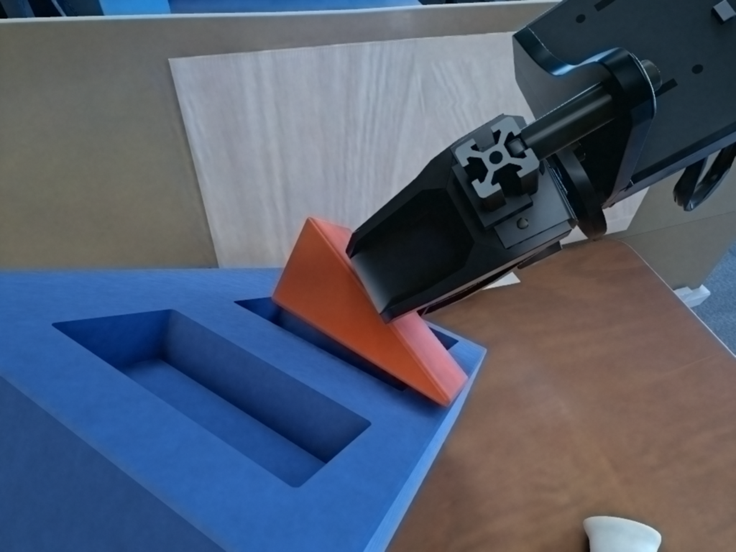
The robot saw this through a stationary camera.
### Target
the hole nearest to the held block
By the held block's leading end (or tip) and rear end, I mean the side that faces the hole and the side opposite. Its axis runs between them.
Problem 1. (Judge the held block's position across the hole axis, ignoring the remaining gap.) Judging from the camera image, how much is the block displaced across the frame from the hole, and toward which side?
11.0 mm toward the right

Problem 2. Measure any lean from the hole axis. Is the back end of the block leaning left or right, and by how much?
Right, 5°

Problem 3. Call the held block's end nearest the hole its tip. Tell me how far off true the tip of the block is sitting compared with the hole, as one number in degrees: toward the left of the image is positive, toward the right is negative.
5°

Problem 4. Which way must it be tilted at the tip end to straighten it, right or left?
right

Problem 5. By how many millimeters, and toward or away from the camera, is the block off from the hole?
8.2 mm toward the camera.

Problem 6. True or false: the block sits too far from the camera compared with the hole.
False
